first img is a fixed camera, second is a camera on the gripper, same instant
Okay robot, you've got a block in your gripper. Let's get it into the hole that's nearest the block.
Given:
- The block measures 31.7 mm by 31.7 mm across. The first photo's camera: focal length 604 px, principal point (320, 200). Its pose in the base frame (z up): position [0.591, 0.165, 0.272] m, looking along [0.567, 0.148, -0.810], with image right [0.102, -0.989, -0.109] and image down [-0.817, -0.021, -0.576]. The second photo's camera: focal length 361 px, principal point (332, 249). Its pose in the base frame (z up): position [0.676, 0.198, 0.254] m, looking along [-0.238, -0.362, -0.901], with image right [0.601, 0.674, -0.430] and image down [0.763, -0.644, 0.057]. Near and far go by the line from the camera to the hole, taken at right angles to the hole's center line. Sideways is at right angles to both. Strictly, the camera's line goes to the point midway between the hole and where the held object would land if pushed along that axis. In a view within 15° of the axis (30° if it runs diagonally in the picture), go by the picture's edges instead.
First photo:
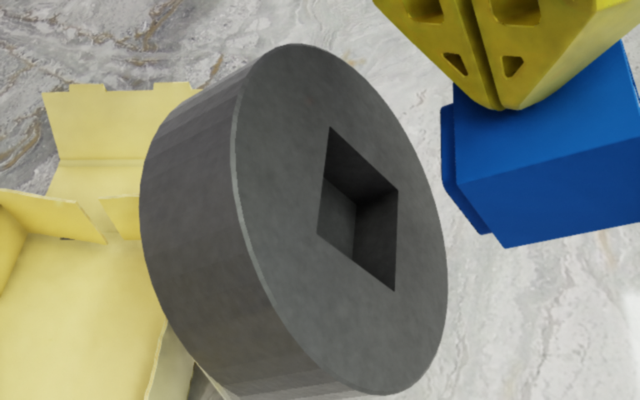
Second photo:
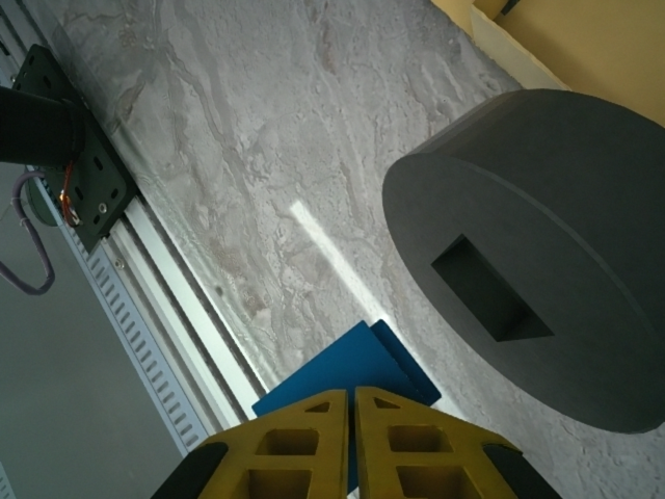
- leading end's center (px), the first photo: (461, 171)
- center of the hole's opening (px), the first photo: (362, 209)
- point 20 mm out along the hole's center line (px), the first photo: (422, 188)
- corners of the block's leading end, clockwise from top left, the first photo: (439, 101), (477, 159), (482, 240), (440, 186)
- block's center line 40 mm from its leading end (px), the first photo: (630, 125)
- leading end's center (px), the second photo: (407, 354)
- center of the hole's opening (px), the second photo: (481, 293)
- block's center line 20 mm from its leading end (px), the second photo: (355, 395)
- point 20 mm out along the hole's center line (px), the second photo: (435, 331)
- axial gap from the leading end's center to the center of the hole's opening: 32 mm
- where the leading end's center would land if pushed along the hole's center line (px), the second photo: (483, 292)
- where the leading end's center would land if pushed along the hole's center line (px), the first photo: (359, 207)
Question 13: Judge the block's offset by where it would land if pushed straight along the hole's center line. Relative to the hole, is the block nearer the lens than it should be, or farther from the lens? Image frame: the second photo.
Nearer
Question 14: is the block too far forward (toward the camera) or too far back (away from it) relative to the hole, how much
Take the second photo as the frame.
too far forward, 2 mm
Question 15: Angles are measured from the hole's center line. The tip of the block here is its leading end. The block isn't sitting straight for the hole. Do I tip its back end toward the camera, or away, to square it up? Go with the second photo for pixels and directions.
Toward
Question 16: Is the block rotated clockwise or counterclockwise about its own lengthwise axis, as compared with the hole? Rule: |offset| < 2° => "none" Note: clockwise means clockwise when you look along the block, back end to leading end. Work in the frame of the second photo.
none
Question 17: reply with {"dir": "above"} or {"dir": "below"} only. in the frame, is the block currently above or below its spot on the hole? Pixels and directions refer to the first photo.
{"dir": "above"}
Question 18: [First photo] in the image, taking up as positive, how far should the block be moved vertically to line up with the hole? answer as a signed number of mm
-1 mm
